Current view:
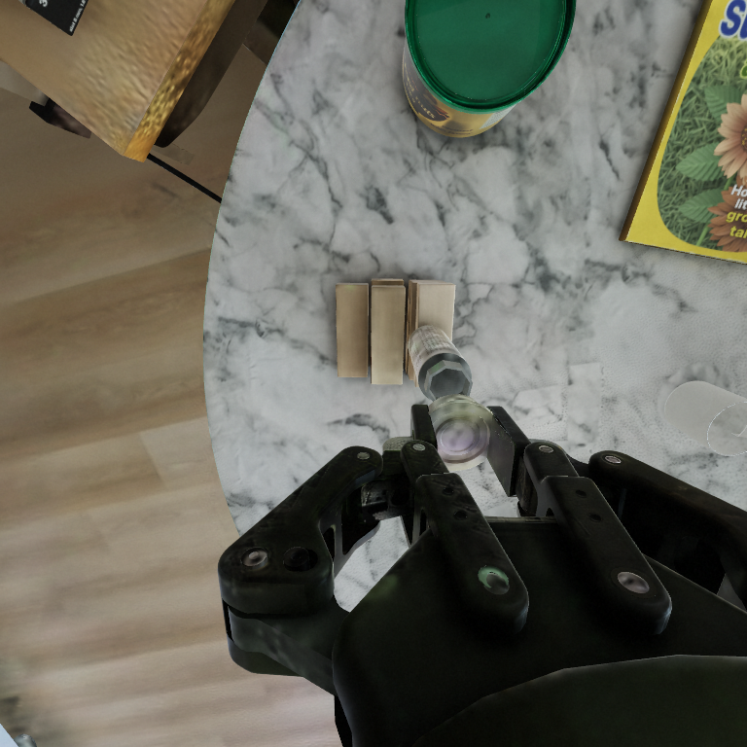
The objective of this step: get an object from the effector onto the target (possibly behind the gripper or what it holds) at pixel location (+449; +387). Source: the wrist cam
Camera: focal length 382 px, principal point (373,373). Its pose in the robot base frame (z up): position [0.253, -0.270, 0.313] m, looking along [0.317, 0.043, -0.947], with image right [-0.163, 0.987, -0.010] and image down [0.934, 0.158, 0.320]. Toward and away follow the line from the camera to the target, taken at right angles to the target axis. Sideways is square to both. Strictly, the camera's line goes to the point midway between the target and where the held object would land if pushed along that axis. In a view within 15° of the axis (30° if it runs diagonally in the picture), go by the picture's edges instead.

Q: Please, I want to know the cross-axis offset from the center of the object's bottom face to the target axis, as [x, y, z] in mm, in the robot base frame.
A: [-7.6, 1.0, 0.0]

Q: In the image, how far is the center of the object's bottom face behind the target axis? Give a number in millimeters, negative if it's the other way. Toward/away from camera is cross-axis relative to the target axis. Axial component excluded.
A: 5.6

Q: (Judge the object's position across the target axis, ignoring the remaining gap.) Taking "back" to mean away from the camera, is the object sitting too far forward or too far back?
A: too far back

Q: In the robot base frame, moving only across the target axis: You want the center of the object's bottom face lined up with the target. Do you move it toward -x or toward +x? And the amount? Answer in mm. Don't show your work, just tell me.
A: -x, 7.6 mm

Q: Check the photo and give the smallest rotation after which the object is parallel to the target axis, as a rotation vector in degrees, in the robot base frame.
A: [1, -8, 0]

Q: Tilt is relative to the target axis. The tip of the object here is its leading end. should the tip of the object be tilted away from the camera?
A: yes

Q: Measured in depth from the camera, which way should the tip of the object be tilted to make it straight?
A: Away from the camera
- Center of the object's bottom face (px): (452,421)
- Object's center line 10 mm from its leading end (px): (456,434)
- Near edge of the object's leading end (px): (440,396)
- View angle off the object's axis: 35°
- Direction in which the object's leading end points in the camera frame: [0.01, -0.45, 0.89]
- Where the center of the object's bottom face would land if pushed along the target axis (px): (444,401)
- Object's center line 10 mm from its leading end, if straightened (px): (457,431)
